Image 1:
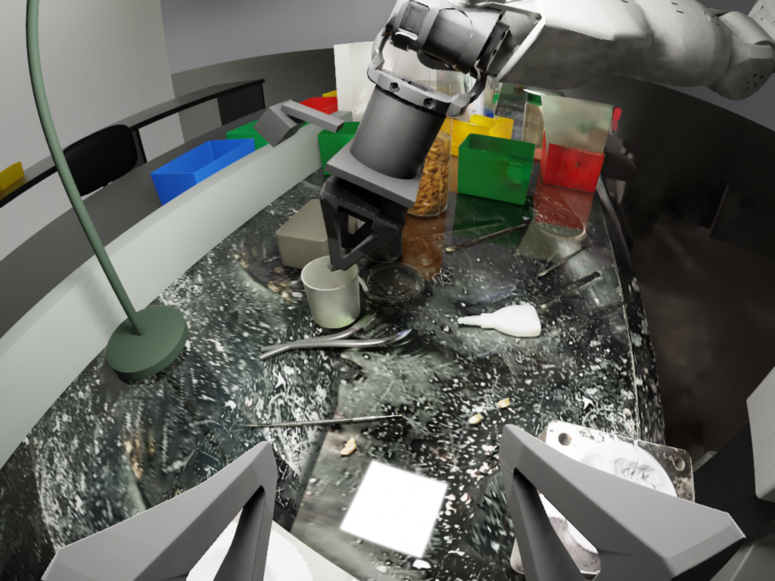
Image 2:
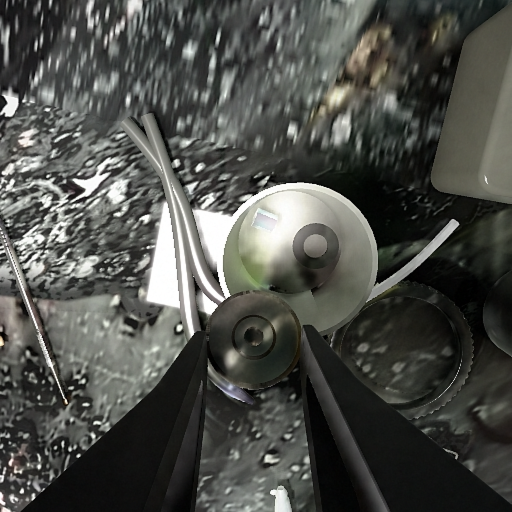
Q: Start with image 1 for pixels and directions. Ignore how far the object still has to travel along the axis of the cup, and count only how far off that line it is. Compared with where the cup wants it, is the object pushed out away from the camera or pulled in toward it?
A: Pulled in
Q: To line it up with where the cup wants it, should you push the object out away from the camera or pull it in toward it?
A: Push out
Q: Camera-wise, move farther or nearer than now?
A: Farther
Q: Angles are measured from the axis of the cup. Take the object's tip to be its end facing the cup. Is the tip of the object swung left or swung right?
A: It's swung right.
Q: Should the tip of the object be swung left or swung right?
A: It should be swung left.
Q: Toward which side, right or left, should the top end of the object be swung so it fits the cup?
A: right
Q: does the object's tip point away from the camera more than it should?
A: no
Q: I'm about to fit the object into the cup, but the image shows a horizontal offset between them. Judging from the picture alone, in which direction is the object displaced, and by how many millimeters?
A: Right, 13.9 mm.
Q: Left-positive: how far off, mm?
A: -13.9 mm
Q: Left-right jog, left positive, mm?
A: 13.9 mm
